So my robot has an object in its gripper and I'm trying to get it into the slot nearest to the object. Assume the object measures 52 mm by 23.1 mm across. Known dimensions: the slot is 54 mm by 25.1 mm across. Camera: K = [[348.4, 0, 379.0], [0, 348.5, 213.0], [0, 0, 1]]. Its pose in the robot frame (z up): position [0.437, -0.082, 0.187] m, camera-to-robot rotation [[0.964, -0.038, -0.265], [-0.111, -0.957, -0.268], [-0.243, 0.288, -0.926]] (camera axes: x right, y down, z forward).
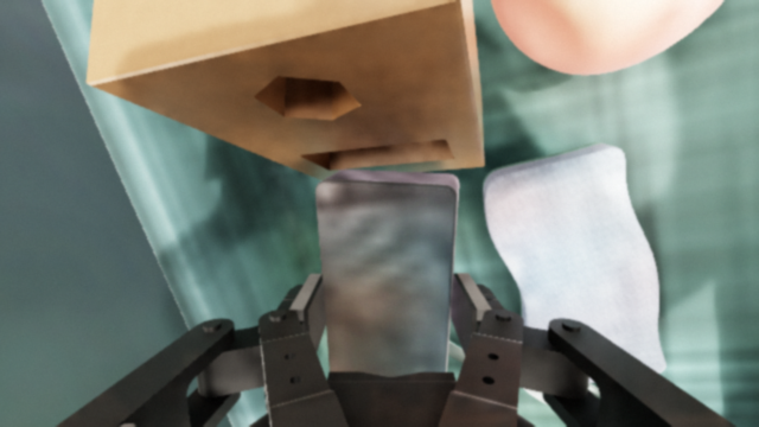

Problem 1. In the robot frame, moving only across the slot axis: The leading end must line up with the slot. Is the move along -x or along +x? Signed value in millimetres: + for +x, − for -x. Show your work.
Move right ≈ -3.9 mm, along [0.97, -0.10, -0.23]
Move farther from the camera ≈ -1.9 mm, along [-0.25, -0.38, -0.89]
x: -3.9 × 0.97 + -1.9 × -0.25 = -3.3 mm
So: -3.3
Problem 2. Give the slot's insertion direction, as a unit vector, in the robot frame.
[0.00, 0.92, -0.39]
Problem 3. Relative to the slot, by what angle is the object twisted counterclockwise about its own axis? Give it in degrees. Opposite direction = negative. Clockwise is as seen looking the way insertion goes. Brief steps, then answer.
Across its leading end, its midline runs from (327, 174) to (456, 180)
Matched to the slot, that would run from (329, 173) to (455, 181)
So it's rolled about 3° clockwise
So: -3
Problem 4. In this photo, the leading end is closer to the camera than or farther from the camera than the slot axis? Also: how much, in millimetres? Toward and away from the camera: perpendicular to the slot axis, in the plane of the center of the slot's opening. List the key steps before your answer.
Leading end at (388, 177), slot at (378, 157)
Gap along the axis ≈ 7.3 mm
Pushed straight in, it lands at (388, 158)
Its miss has a component of 1.3 px farther from the camera
Scale that way ≈ 0.72 px/mm
Offset = 1.3 / 0.72 = 1.8 mm
So: 1.8 mm farther
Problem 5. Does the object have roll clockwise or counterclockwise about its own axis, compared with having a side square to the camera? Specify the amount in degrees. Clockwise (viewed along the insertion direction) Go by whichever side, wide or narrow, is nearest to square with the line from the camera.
13° counterclockwise
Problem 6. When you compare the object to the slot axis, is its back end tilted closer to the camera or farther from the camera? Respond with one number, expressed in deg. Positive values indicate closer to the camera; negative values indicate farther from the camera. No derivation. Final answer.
-26
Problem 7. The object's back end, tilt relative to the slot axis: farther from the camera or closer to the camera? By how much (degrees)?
26° farther
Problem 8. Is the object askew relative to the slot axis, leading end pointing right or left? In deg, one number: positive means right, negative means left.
0
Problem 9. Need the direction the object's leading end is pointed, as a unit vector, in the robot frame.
[0.11, 0.99, 0.04]
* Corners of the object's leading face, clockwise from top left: (315, 181), (338, 168), (457, 173), (454, 188)
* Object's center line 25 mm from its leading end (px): (389, 237)
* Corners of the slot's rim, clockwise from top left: (298, 155), (445, 139), (454, 158), (329, 170)
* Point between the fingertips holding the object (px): (389, 296)
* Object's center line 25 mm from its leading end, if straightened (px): (389, 243)
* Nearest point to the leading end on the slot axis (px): (378, 176)
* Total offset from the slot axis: 4.3 mm
